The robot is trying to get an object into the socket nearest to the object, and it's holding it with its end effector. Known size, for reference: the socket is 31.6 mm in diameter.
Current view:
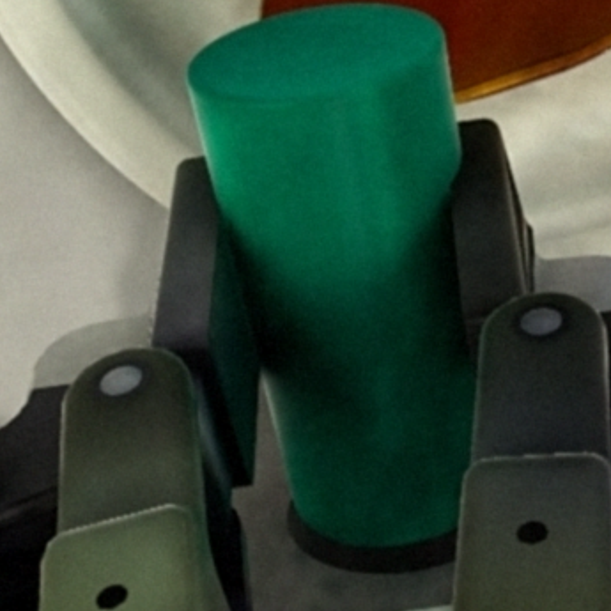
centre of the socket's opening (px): (405, 500)
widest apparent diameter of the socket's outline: 239 px
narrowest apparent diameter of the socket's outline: 133 px
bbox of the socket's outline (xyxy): [286, 436, 523, 574]
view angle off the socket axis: 56°
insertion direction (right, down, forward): [0.09, 0.87, 0.49]
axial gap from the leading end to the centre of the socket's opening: 3.5 mm
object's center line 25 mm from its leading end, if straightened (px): (373, 309)
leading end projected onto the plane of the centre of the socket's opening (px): (403, 499)
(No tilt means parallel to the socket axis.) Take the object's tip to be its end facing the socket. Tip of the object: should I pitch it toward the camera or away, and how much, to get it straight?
Toward, 4°
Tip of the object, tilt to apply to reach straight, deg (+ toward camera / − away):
4°
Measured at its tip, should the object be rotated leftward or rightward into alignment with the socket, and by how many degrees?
Leftward, 2°
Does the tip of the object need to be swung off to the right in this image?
No.
